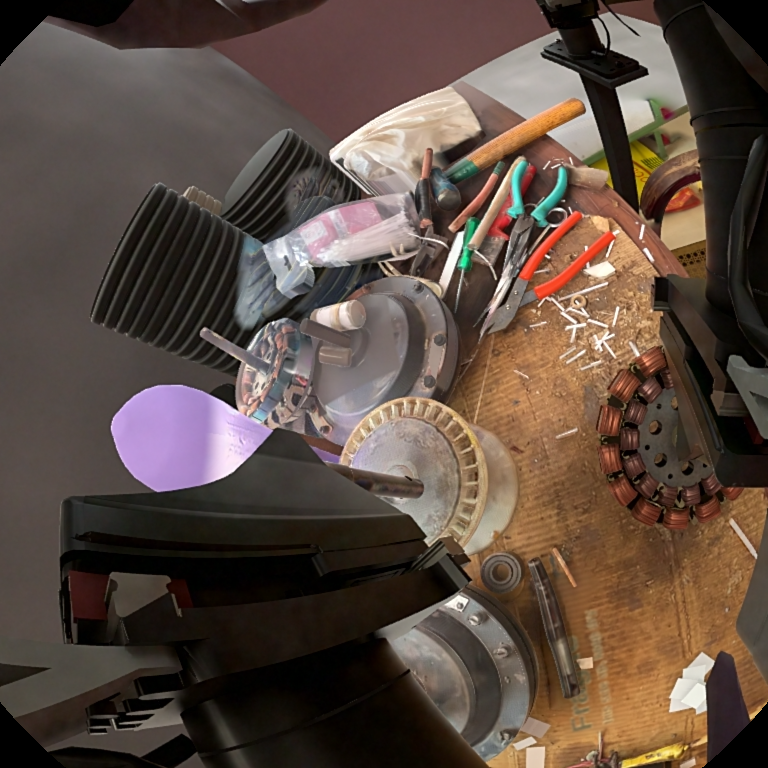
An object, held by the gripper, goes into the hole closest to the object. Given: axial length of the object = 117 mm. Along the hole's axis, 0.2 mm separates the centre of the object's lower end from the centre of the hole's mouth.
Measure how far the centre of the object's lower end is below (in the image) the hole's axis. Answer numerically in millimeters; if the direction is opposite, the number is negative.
+2.1
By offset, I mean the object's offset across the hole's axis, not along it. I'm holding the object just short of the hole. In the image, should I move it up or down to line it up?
up
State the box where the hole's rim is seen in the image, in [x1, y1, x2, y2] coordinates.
[382, 464, 414, 503]
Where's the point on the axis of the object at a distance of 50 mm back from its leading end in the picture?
x=366, y=482
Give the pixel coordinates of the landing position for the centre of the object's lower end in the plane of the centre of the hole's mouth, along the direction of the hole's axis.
x=415, y=488
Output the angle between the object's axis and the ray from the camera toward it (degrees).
34 degrees
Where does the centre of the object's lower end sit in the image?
x=415, y=488
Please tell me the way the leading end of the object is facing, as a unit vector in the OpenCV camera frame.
[0.62, 0.30, 0.72]
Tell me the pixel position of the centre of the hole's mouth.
x=398, y=483
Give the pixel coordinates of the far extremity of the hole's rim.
x=382, y=482
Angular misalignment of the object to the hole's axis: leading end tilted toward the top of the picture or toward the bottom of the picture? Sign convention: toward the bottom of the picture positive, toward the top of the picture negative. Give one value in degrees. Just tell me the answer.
+1
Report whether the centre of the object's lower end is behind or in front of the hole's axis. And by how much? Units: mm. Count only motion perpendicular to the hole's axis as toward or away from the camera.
in front, 15.1 mm
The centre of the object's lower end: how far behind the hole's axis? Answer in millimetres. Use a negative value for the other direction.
-15.1
